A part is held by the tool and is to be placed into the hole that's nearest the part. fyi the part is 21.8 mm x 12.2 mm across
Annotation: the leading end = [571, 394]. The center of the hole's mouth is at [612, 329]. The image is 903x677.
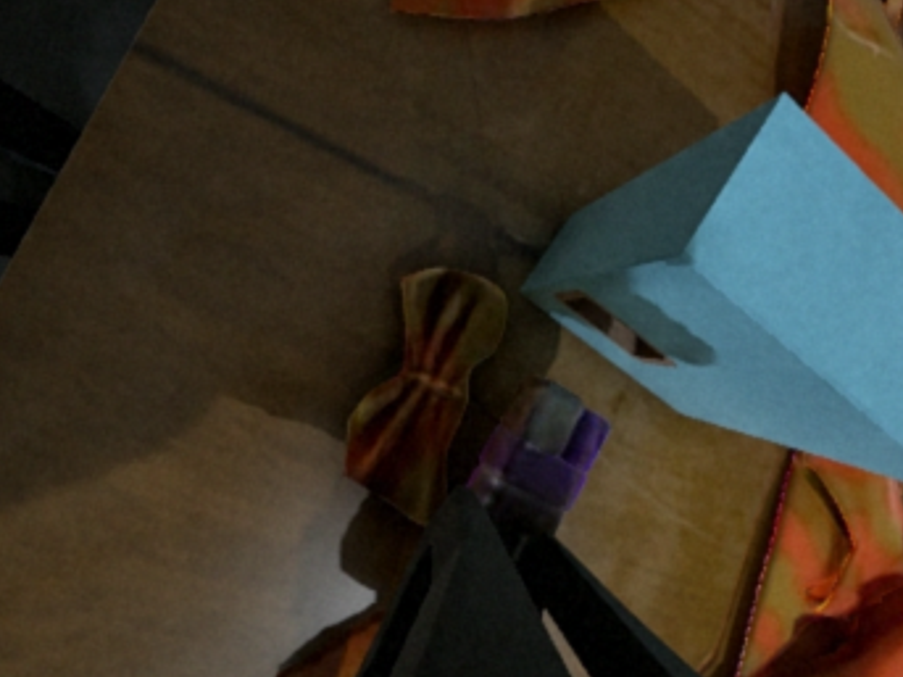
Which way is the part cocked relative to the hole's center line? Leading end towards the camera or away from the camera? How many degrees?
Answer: towards, 1°

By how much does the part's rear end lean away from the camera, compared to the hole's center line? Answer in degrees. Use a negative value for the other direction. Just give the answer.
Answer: 1

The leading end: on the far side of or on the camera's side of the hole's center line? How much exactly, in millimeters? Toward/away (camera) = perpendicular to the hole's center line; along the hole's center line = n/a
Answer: Hard to tell from this view: somewhere between 2.0 mm to the far side and 12.0 mm to the far side. A closer look or another angle would help.

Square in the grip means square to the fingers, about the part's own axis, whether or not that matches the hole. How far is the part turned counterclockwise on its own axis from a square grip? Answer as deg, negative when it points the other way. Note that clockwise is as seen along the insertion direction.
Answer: -11

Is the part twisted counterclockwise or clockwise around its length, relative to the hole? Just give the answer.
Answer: clockwise
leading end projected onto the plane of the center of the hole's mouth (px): [610, 333]
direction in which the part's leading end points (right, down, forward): [0.49, -0.86, 0.14]
